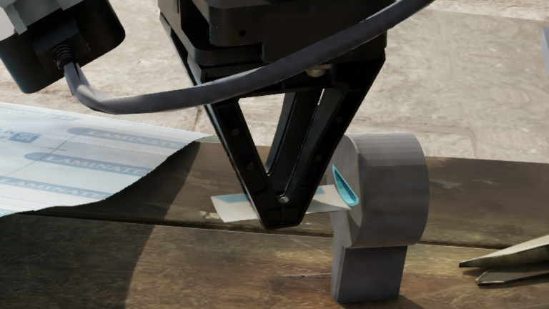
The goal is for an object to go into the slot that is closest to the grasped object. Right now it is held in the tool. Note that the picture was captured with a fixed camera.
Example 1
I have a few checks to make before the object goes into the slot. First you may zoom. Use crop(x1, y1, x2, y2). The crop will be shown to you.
crop(200, 50, 410, 260)
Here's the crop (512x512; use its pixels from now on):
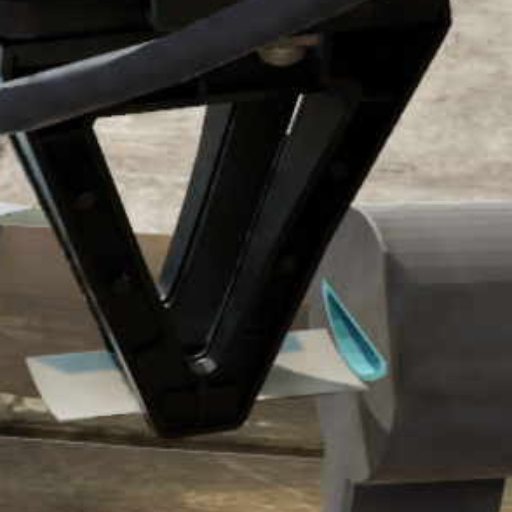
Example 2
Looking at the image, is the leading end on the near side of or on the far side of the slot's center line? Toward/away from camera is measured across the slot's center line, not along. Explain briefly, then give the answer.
Leading end at (347, 363), slot at (351, 344)
Gap along the axis ≈ 3.2 mm
Pushed straight in, it lands at (366, 362)
Its miss has a component of 14.5 px to the near side
Scale that way ≈ 2.01 px/mm
Offset = 14.5 / 2.01 = 7.2 mm
Answer: near side
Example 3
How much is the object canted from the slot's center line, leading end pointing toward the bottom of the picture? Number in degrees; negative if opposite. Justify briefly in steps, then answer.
Leading end at (347, 363)
50 mm back along its center line: (42, 393)
If it were straight, that would be at (42, 375)
The difference has a component of 18.3 px toward the bottom of the picture
At about 6.45 px/mm, that's 18.3 / 6.45 = 2.8 mm
Its tail end leans asin(2.8 / 50) = 3° that way, so its leading end points toward the top of the picture
Answer: -3
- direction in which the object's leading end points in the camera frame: [0.96, -0.09, 0.26]
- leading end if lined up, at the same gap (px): (332, 344)
